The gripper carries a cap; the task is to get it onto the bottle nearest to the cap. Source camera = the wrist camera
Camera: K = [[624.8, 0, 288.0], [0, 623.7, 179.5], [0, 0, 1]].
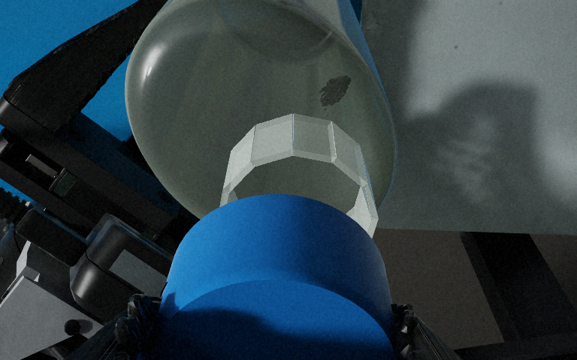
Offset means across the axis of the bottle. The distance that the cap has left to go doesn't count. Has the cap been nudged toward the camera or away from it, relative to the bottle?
Away from it

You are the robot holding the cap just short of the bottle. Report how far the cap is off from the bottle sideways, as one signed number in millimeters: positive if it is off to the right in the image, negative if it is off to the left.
-3.3 mm

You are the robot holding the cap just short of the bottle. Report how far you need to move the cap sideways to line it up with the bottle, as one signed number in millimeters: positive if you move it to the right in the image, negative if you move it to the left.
+3.3 mm
